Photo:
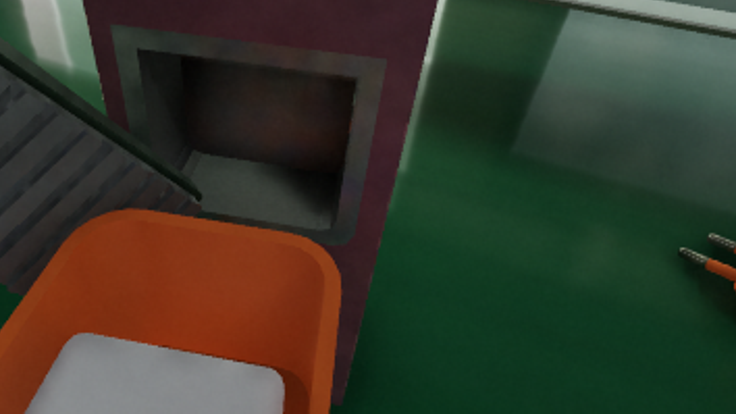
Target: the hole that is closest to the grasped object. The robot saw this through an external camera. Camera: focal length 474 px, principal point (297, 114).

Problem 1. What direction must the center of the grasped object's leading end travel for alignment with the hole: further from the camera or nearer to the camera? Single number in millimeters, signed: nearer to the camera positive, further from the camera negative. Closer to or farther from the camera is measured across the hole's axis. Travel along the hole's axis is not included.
10.0
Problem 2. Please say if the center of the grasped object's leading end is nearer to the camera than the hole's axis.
no
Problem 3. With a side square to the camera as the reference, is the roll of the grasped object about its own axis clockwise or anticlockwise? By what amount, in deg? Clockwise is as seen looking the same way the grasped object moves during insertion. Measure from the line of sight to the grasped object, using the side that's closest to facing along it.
anticlockwise, 13 degrees
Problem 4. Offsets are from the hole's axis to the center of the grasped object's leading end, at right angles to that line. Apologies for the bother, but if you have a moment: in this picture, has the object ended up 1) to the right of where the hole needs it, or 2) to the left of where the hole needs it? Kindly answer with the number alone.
1
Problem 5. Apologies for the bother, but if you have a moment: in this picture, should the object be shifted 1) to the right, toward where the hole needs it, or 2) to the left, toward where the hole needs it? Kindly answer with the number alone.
2
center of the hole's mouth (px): (245, 149)
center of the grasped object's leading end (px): (222, 296)
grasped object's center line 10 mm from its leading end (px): (199, 364)
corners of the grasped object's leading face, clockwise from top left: (112, 204), (324, 238), (309, 369), (147, 338)
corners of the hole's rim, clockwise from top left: (136, 48), (358, 77), (334, 232), (160, 203)
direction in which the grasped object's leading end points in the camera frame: [0.16, -0.57, 0.81]
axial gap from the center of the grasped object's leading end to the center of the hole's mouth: 20.4 mm
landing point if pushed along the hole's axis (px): (255, 197)
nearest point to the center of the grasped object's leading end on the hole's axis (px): (206, 245)
